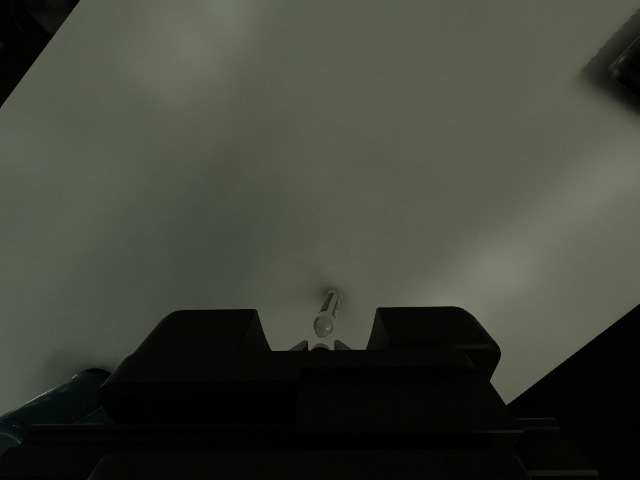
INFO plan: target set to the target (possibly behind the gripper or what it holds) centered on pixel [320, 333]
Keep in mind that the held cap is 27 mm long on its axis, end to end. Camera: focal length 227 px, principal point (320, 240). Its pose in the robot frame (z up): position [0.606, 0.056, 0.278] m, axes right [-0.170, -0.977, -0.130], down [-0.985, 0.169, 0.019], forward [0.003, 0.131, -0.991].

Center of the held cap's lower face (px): (321, 354)
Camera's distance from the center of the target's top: 18.8 cm
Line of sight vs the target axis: 25°
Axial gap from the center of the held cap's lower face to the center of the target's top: 18.6 mm
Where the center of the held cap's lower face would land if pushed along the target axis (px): (324, 342)
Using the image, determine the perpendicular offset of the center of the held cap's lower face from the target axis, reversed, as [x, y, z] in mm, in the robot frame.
[6.5, 1.7, 0.0]
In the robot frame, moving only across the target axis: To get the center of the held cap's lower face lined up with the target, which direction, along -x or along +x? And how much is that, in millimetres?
+x, 6.5 mm
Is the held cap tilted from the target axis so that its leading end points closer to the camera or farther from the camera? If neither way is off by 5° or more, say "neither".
Farther
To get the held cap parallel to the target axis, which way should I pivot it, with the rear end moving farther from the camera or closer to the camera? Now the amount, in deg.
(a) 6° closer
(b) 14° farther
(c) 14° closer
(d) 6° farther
b
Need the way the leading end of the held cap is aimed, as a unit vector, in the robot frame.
[-0.21, 0.10, -0.97]
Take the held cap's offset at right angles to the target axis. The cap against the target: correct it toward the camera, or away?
toward the camera
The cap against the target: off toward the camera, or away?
away
